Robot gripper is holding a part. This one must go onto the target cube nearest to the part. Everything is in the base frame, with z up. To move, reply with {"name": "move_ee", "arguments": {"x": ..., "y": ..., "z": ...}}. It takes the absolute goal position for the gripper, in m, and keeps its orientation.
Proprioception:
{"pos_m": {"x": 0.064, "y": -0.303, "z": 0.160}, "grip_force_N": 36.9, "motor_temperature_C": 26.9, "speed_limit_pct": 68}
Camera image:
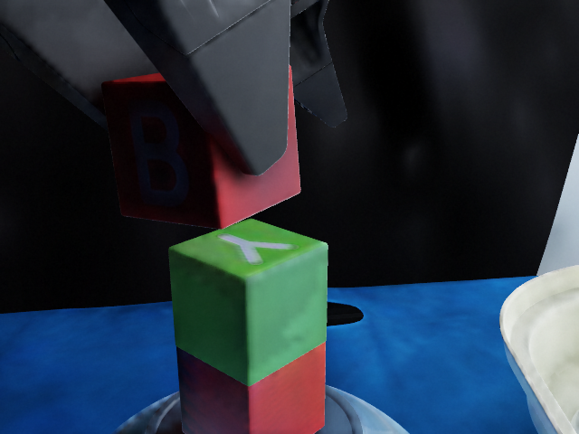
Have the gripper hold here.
{"name": "move_ee", "arguments": {"x": 0.064, "y": -0.303, "z": 0.160}}
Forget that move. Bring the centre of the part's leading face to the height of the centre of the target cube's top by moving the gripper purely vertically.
{"name": "move_ee", "arguments": {"x": 0.064, "y": -0.303, "z": 0.144}}
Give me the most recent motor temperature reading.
26.9 C
